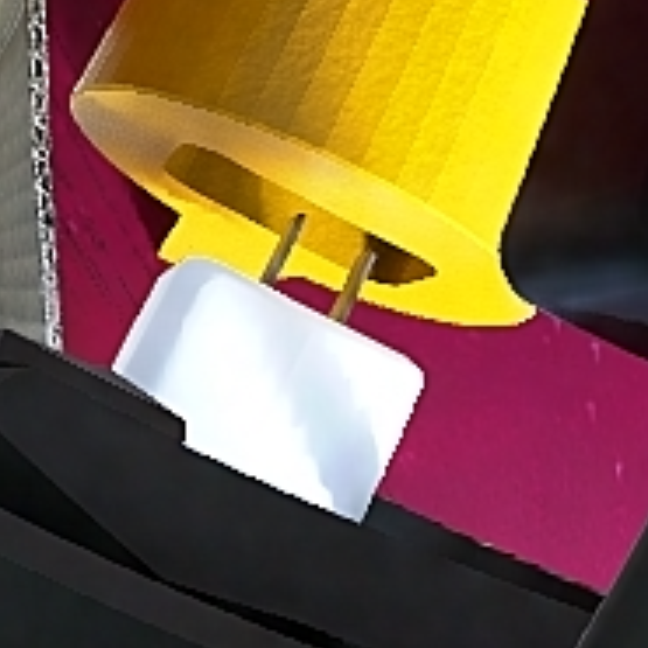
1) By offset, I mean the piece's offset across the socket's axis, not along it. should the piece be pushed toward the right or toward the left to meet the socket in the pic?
toward the left
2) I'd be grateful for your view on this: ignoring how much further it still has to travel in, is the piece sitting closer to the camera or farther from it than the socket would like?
closer
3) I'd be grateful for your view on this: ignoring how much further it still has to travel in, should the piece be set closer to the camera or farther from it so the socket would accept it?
farther
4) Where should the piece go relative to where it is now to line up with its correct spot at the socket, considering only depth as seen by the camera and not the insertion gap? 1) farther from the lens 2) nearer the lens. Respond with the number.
1
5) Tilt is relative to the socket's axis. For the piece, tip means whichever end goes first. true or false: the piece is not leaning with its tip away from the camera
false
